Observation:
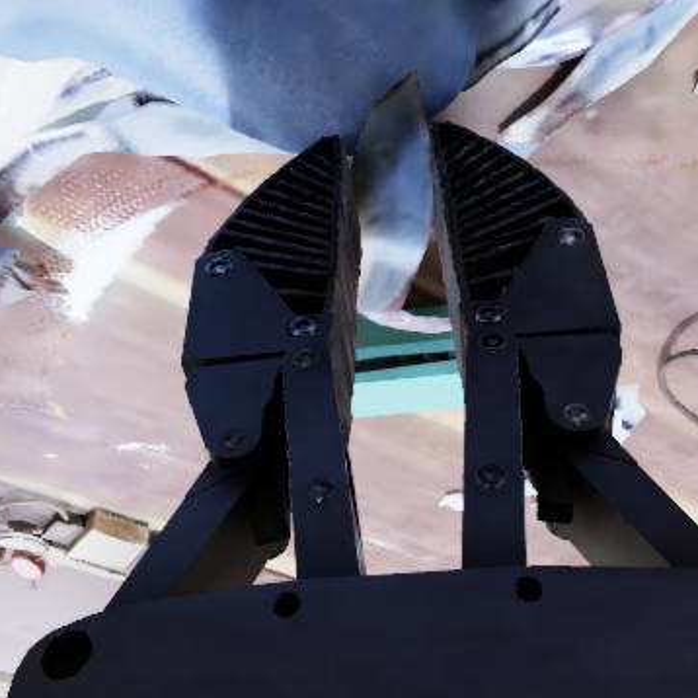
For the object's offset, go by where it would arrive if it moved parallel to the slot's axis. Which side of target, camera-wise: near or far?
Far.
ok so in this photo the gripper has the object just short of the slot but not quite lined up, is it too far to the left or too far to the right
too far to the right
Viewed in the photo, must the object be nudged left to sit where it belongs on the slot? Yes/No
Yes
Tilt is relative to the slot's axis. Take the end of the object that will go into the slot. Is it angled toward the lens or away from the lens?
Away from the lens
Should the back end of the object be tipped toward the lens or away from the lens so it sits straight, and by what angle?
Away from the lens, 1.7°
